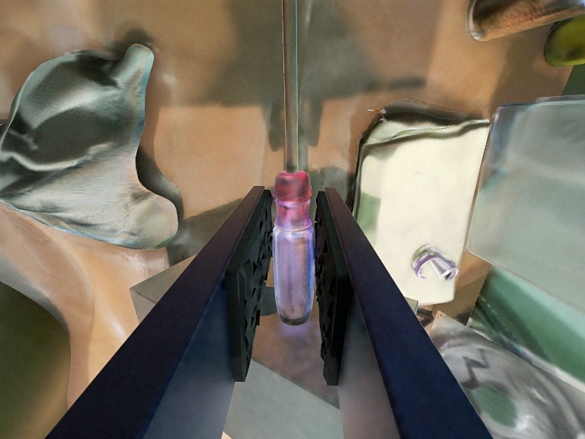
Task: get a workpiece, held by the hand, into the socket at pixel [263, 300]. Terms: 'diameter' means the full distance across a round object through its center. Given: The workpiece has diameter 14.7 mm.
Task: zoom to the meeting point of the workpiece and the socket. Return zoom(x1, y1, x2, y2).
zoom(130, 160, 400, 430)
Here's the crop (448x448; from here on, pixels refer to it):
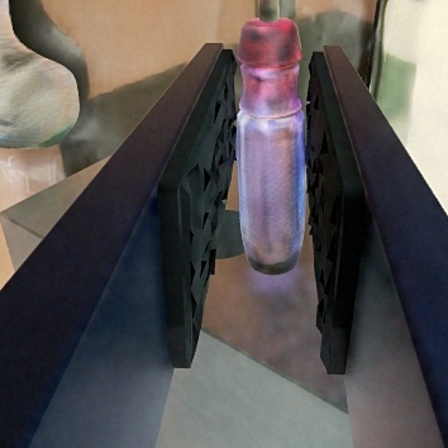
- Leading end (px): (273, 260)
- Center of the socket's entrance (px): (222, 232)
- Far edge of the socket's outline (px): (222, 210)
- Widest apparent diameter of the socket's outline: 77 px
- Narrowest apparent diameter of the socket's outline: 48 px
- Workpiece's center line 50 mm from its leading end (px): (269, 56)
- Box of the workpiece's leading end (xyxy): [247, 242, 299, 279]
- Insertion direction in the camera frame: [0.02, 0.93, 0.36]
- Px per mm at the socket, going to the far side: 2.4
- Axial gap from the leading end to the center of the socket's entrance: 1 mm
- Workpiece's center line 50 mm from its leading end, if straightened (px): (267, 55)
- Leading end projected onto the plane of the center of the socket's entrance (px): (273, 264)
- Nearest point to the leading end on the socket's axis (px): (221, 228)
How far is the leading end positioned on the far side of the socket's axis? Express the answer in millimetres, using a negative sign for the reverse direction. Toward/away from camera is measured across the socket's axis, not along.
-13
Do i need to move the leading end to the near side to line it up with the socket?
No
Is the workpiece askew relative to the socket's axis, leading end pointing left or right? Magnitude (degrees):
0°
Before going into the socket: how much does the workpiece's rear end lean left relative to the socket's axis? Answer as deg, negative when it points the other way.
0
